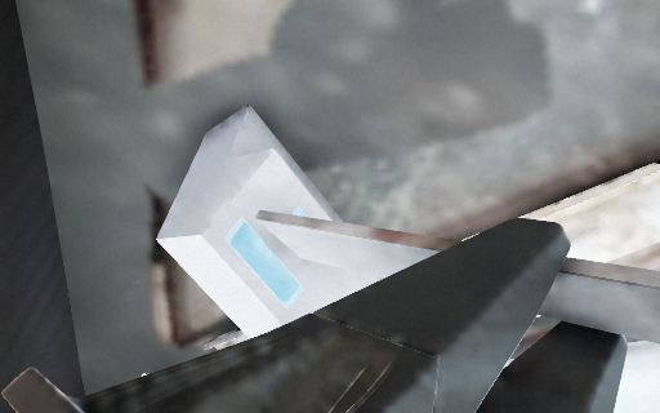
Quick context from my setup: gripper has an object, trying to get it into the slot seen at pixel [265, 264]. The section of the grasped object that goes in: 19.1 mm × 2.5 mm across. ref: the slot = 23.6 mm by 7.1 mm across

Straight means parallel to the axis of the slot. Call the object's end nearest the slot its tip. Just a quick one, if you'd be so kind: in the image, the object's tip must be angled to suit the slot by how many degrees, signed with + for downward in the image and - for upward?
+9.3°
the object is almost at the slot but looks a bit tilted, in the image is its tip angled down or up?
its tip is angled up.
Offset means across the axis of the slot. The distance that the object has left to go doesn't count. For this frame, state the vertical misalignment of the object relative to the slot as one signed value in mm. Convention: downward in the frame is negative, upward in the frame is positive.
+7.2 mm
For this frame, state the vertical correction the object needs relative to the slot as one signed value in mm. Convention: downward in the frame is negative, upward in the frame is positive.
-7.2 mm
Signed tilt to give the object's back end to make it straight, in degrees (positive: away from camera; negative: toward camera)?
+3.0°
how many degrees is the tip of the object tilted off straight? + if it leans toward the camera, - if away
-3.0°
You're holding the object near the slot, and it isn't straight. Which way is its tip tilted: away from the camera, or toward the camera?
away
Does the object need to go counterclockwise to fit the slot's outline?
No
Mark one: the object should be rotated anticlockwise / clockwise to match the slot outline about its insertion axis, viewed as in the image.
clockwise
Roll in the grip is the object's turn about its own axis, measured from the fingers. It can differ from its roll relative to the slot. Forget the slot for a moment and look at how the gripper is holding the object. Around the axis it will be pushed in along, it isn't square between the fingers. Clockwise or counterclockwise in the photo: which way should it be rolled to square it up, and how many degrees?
clockwise, 11.1 degrees
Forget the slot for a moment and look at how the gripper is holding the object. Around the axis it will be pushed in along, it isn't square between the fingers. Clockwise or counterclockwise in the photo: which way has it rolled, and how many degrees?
counterclockwise, 11.1 degrees
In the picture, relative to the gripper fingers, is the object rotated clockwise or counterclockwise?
It's rotated counterclockwise.
